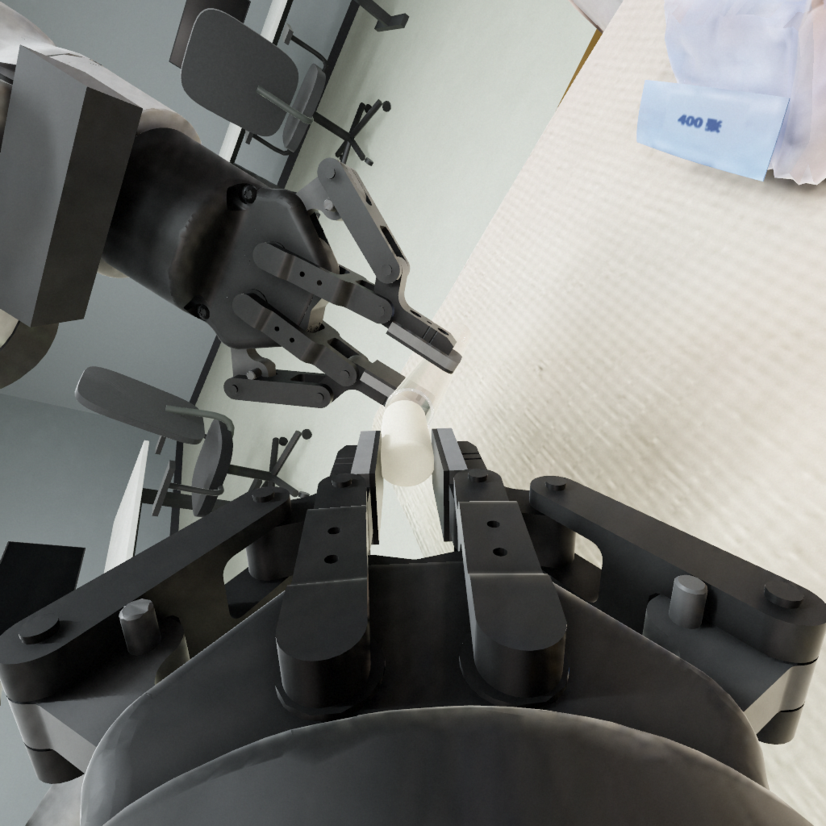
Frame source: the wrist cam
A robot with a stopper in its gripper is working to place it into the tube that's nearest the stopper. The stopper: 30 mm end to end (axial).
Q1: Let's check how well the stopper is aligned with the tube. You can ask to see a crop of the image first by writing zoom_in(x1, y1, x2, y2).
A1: zoom_in(340, 360, 470, 490)
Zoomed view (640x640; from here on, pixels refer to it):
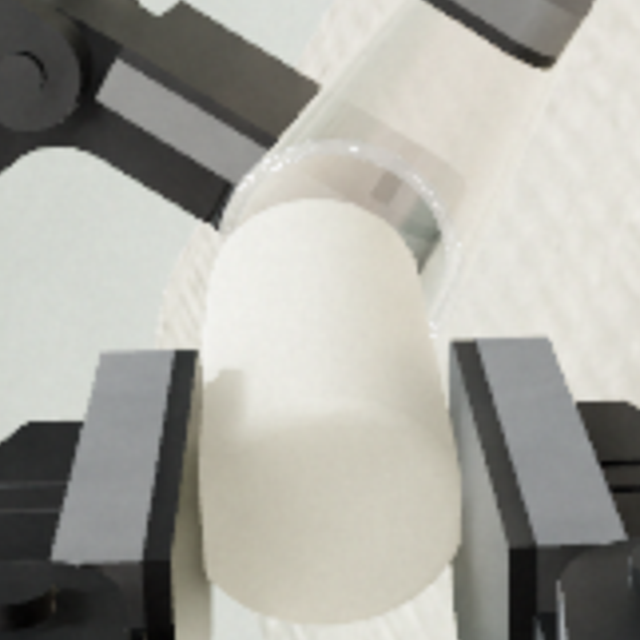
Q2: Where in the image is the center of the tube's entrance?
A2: (338, 262)
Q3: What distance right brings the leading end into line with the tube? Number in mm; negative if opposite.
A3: +0.5
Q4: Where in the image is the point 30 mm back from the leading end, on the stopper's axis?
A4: (325, 524)
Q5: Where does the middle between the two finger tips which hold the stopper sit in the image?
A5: (332, 515)
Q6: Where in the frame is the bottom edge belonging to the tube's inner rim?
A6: (338, 364)
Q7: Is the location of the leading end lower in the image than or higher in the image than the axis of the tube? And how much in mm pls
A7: Higher, 0.6 mm
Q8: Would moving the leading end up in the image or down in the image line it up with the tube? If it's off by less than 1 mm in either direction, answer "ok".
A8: ok
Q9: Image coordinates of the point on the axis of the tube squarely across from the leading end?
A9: (320, 290)
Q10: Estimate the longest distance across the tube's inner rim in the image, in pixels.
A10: 217 px
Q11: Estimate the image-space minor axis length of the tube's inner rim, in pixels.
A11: 200 px
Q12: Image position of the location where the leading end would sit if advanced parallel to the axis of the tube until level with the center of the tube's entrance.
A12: (332, 254)
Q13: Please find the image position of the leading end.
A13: (314, 282)
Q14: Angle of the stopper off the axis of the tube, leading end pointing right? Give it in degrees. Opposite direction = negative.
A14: -13
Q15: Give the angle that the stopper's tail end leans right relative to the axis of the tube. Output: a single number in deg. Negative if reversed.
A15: +13
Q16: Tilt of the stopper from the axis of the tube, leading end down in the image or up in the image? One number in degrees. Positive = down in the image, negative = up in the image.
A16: -14
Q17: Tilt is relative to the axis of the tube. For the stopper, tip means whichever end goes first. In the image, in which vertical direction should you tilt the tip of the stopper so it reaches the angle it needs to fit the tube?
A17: Down
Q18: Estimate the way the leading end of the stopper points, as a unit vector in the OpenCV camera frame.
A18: [-0.04, -0.53, 0.84]
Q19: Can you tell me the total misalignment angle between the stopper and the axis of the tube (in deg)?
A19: 19°
